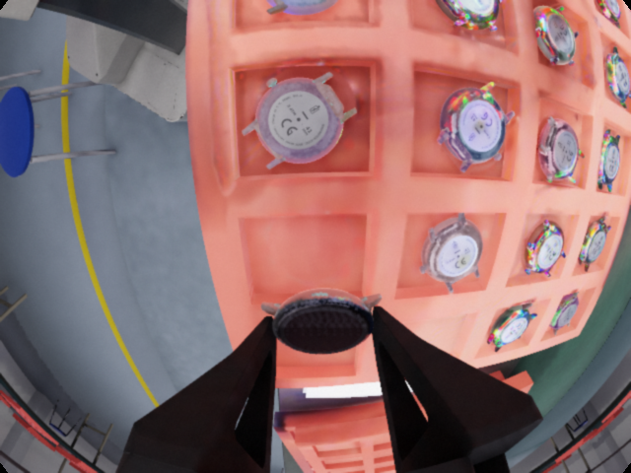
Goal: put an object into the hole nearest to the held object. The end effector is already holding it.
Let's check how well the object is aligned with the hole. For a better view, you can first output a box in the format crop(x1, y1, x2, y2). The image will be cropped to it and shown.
crop(120, 110, 420, 410)
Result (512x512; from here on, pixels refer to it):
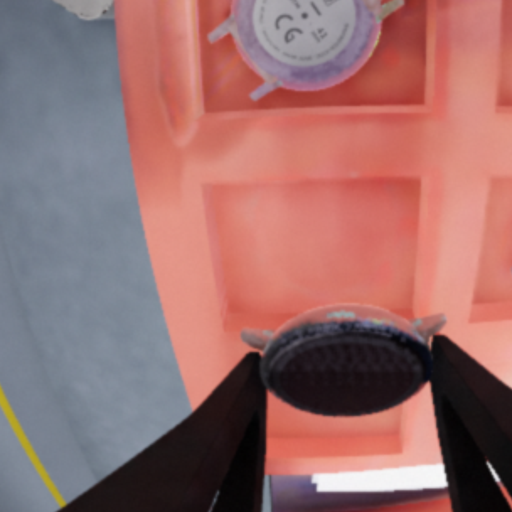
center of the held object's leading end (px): [345, 346]
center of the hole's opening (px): [317, 261]
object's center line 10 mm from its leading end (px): [346, 378]
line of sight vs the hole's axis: 29 deg
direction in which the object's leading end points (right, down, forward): [-0.01, -0.60, 0.80]
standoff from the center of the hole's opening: 33.1 mm
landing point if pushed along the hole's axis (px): [342, 279]

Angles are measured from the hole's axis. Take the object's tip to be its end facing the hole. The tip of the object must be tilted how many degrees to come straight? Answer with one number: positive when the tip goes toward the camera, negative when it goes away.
-14°

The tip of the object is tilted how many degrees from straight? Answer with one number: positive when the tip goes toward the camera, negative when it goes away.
+14°

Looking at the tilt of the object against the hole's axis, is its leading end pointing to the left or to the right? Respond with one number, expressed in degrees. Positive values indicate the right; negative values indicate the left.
0

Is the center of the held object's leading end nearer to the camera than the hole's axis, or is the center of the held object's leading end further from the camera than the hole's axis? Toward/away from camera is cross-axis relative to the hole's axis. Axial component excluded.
further
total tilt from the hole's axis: 14 deg
